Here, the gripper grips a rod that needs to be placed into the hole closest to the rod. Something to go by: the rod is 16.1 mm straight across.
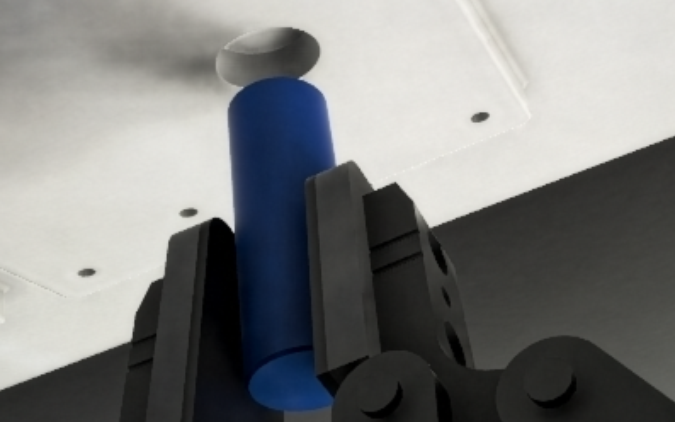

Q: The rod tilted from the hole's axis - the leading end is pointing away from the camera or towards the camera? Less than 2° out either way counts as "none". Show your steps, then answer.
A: If it were straight, the rod would be seen about 58° from end-on
It's seen about 46° from end-on
Its rear end leans 58 - 46 = 12° towards the camera, so its leading end points away from the camera
Final answer: away
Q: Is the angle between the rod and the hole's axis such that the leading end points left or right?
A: right
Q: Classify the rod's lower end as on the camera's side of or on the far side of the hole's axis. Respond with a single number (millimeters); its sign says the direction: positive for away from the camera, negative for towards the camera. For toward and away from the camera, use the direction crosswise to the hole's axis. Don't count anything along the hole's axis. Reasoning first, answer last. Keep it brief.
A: Leading end at [277, 110], hole at [268, 59]
Gap along the axis ≈ 9.8 mm
Pushed straight in, it lands at [267, 61]
Its miss has a component of 1.3 px away from the camera
Scale that way ≈ 3.4 px/mm
Offset = 1.3 / 3.4 = 0.4 mm
Final answer: 0.4
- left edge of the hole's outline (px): [216, 69]
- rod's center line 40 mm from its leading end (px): [300, 321]
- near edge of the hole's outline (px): [262, 29]
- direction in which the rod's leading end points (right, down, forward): [-0.15, -0.71, 0.69]
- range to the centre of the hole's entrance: 18.3 cm
